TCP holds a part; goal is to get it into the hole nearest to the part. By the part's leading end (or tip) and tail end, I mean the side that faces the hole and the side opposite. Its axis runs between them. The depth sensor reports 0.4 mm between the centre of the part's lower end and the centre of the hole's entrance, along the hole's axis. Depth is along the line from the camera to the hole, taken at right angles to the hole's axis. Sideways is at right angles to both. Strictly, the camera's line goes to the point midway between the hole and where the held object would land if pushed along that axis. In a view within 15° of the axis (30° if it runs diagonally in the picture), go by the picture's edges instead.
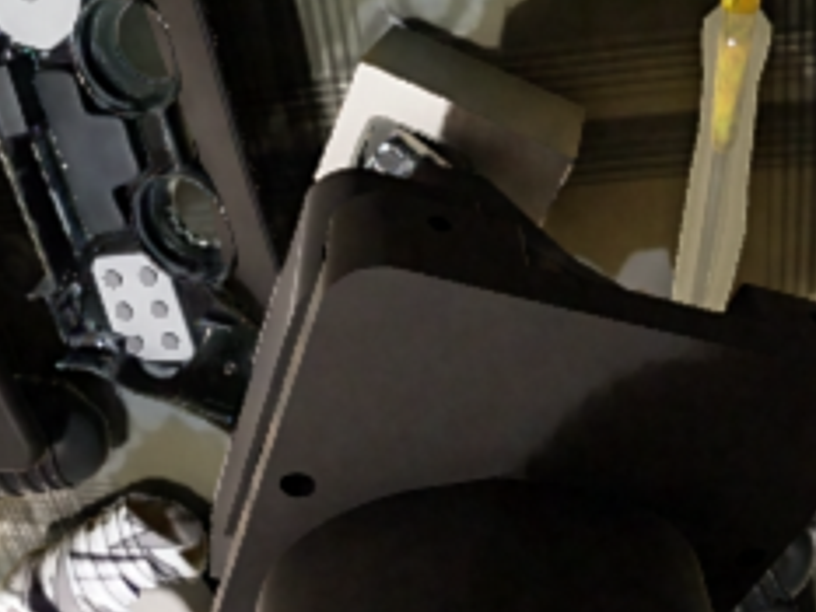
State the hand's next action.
Turn the part 14° anticlockwise, as seen from its tail end. Move the part 1.8 mm to the left. Then push it straight in.
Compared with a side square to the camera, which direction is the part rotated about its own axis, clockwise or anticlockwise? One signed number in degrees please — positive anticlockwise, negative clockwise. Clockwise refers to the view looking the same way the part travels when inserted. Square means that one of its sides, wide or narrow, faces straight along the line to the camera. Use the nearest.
-9
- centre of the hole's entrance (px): (411, 166)
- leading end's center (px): (418, 170)
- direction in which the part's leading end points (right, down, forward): [0.20, -0.40, 0.89]
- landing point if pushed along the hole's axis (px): (419, 169)
